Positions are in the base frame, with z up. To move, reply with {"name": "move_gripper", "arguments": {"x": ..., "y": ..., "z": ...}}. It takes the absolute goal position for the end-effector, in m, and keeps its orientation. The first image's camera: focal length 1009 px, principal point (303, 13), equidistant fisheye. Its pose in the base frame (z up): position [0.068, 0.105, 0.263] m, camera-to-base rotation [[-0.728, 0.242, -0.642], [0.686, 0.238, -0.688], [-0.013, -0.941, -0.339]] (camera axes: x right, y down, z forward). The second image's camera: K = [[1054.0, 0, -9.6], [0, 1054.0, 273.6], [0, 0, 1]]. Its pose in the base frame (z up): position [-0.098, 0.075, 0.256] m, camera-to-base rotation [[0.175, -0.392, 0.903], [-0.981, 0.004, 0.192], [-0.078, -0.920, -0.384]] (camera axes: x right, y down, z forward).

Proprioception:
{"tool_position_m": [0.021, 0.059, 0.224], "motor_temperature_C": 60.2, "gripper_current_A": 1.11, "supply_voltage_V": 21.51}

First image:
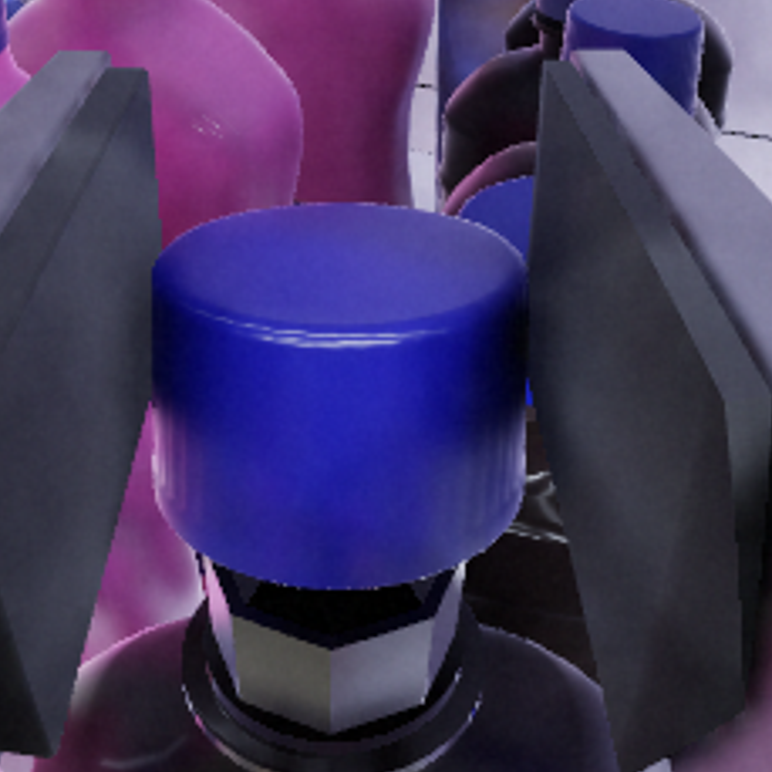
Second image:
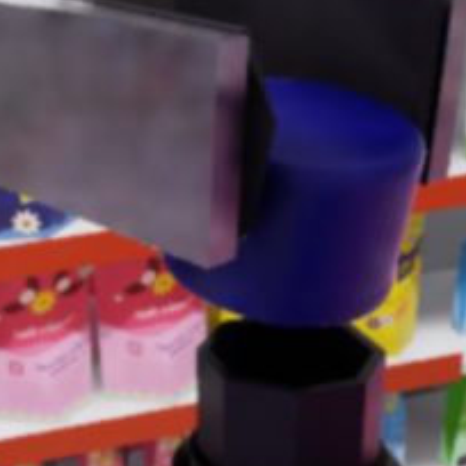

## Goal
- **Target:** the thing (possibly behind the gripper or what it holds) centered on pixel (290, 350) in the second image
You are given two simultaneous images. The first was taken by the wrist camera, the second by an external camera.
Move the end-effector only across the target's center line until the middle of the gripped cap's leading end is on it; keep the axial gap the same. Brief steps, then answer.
Now at [0.021, 0.059, 0.224]
Move by [-0.002, -0.002, 0.000]
x: 0.021 - 0.002 = 0.019
y: 0.059 - 0.002 = 0.057
z: 0.224 + 0.000 = 0.224
Final answer: {"name": "move_gripper", "arguments": {"x": 0.019, "y": 0.057, "z": 0.224}}

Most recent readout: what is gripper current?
1.11 A

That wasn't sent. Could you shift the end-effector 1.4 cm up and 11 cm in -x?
{"name": "move_gripper", "arguments": {"x": -0.089, "y": 0.059, "z": 0.238}}
